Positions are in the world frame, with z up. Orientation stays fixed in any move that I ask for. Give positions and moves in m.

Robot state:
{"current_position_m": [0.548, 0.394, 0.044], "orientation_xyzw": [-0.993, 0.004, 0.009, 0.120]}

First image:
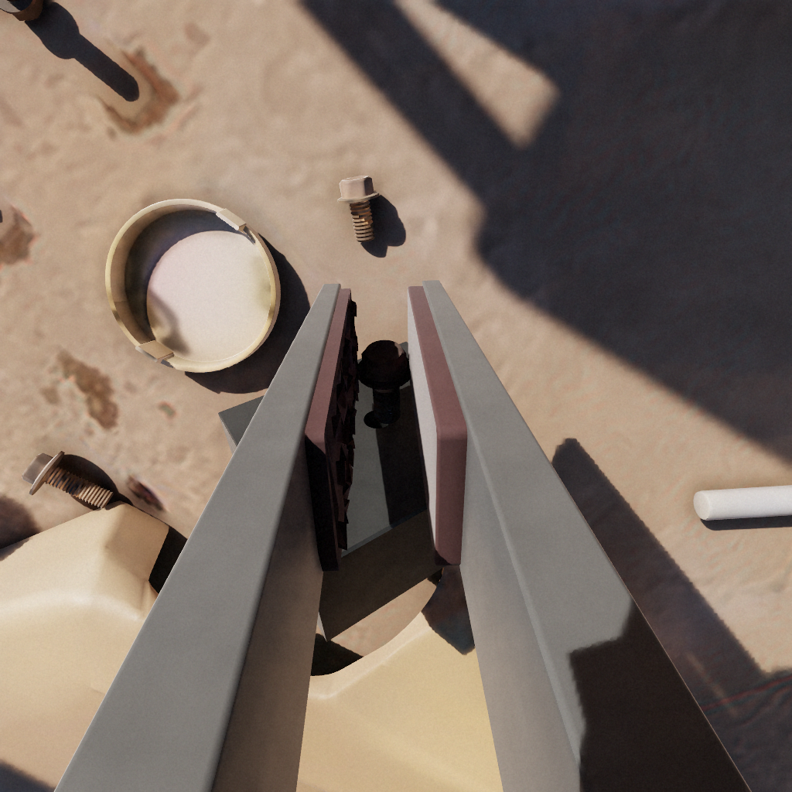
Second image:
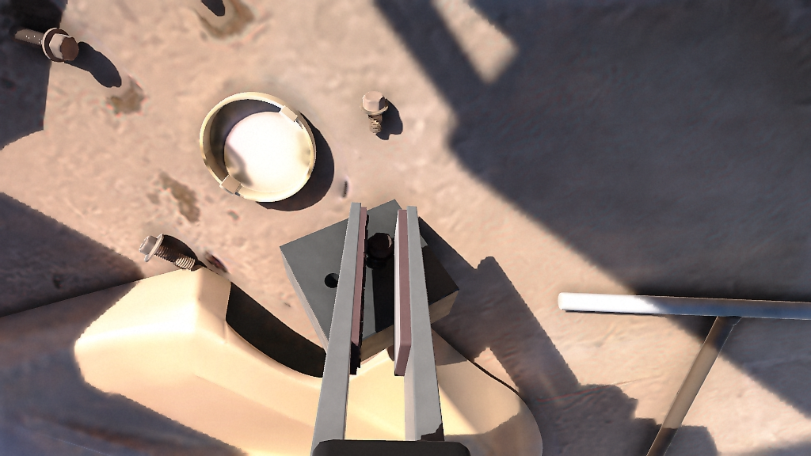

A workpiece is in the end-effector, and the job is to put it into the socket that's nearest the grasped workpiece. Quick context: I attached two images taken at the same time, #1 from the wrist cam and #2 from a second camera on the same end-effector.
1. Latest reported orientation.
[-0.993, 0.004, 0.009, 0.120]
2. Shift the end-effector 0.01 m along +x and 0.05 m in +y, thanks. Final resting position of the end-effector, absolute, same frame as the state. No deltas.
[0.558, 0.444, 0.044]
